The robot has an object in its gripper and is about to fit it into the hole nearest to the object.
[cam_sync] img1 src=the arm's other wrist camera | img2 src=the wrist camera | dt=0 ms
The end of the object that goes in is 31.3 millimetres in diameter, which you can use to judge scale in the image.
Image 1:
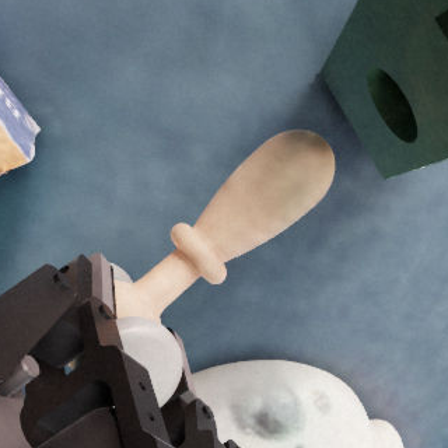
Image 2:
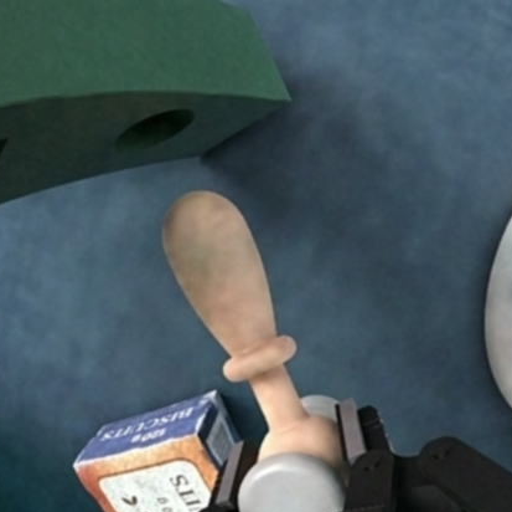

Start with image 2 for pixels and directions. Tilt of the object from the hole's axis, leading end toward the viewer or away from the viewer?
Away
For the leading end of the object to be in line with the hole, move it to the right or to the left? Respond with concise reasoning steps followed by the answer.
Leading end at (187, 196), hole at (153, 131)
Gap along the axis ≈ 28.1 mm
Pushed straight in, it lands at (160, 132)
Its miss has a component of 6.2 px to the right
Scale that way ≈ 2.7 px/mm
Offset = 6.2 / 2.7 = 2.3 mm
=> Left
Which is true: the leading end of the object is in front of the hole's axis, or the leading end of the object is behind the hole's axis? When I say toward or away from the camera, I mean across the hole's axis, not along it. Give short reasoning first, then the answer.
Image 2: leading end at (187, 196), hole at (153, 131)
Image 1: leading end at (324, 143), hole at (391, 106)
Let g be the gap along the axis, d the offset away from image 2's camera, and s the offset to the right in image 2
s ≈ 2.3 mm
In image 2 it looks 27.9 mm out along the axis: 0.94 g + 0.33 d = 27.9
In image 1 it looks -1.0 mm across the axis (down is positive): -0.66 d + 0.75 s = -1.0
Solving: g = 28.2 mm, d = 4.1 mm
=> Behind
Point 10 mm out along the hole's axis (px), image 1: (369, 119)
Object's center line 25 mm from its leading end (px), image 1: (278, 183)
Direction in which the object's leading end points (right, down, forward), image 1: [0.75, -0.65, 0.13]
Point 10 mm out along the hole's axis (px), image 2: (163, 154)
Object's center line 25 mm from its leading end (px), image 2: (212, 254)
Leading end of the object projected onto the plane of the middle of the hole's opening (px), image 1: (386, 106)
